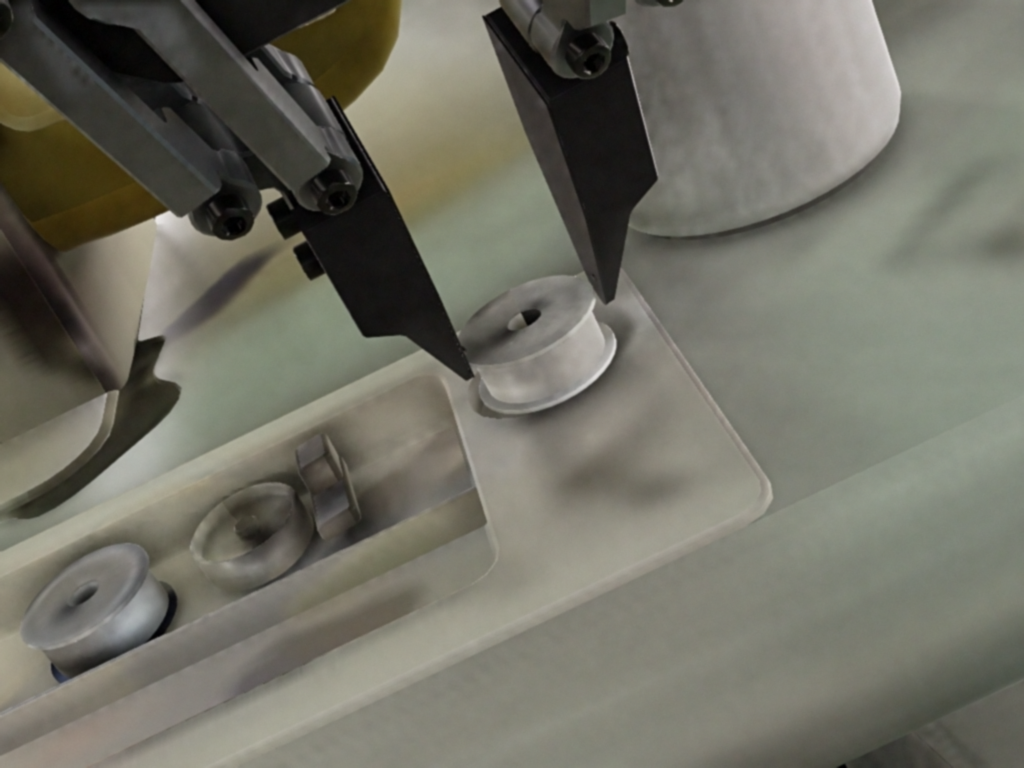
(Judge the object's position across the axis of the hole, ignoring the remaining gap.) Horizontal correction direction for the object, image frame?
left
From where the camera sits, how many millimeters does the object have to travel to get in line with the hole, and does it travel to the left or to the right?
2 mm, to the left
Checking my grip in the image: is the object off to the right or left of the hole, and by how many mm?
Right, 2 mm
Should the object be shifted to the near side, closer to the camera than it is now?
No
